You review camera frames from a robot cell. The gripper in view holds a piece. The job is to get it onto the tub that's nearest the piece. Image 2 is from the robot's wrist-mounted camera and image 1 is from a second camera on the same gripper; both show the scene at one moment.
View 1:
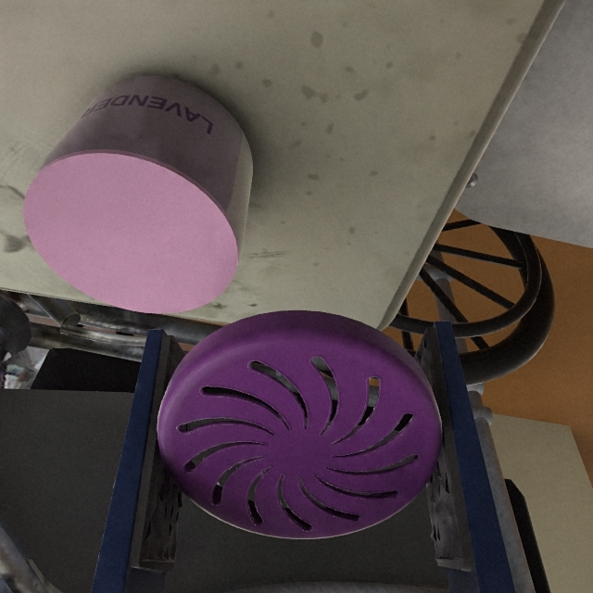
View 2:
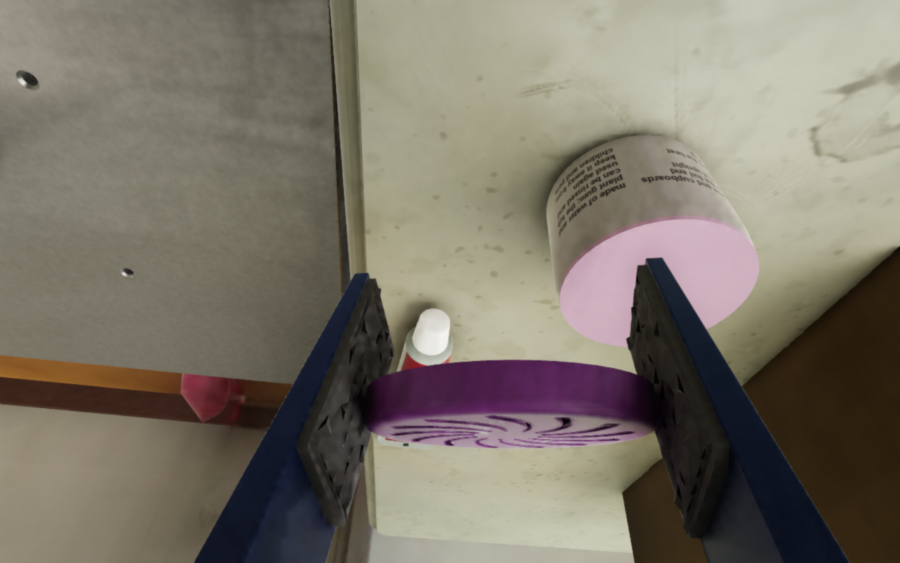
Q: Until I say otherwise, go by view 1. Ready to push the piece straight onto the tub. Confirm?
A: No. Tilt the piece's tail end 4.0 degrees to the right and 18.1 degrees further from the camera, pivoting on its leading end. Shift the piece 4.91 cm to the left and 0.27 cm nearer to the camera. Then slide it straight on.
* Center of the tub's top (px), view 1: (134, 246)
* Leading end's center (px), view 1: (299, 425)
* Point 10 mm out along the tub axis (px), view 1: (123, 272)
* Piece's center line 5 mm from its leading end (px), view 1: (298, 442)
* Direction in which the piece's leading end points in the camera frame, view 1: [0.03, -0.49, 0.87]
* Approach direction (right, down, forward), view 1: [0.04, -0.74, 0.67]
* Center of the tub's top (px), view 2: (654, 292)
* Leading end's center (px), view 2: (506, 396)
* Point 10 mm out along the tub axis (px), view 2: (663, 317)
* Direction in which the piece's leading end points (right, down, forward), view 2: [0.02, -0.91, 0.42]
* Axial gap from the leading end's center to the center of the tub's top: 4.34 cm
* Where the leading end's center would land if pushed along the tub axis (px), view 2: (499, 262)
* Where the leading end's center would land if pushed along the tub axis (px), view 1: (305, 289)
